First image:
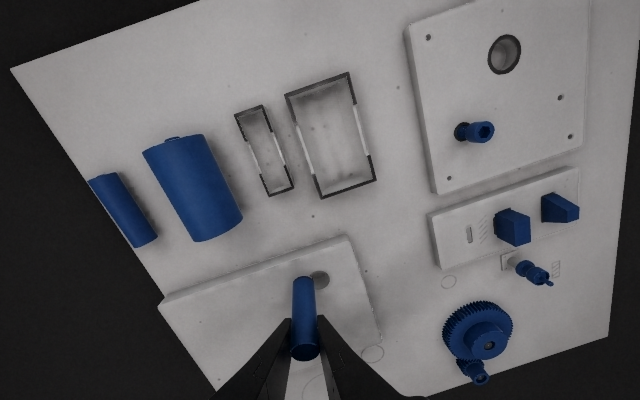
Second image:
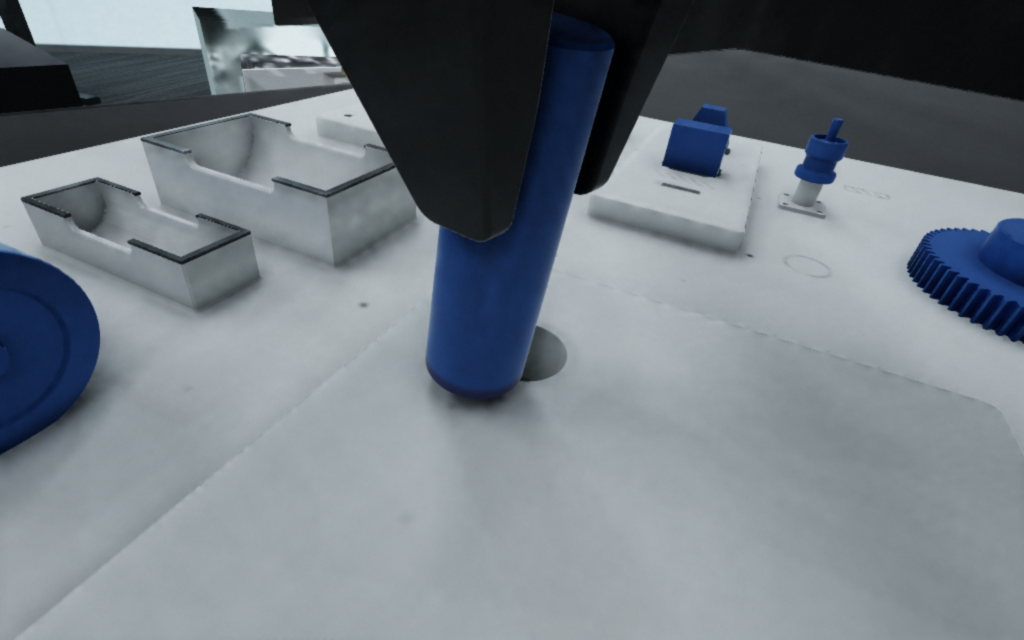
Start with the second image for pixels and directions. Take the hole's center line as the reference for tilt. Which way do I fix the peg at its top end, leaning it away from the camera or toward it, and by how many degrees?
Away from the camera, 4.6°
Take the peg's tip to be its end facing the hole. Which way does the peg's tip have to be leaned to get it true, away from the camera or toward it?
Toward
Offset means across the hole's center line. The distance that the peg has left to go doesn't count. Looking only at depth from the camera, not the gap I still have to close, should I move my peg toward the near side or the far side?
Toward the far side.
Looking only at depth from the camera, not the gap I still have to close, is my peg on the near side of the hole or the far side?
It's on the near side.
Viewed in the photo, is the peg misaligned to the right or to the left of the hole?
Left
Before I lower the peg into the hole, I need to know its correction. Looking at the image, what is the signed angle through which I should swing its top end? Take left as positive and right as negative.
5.4°
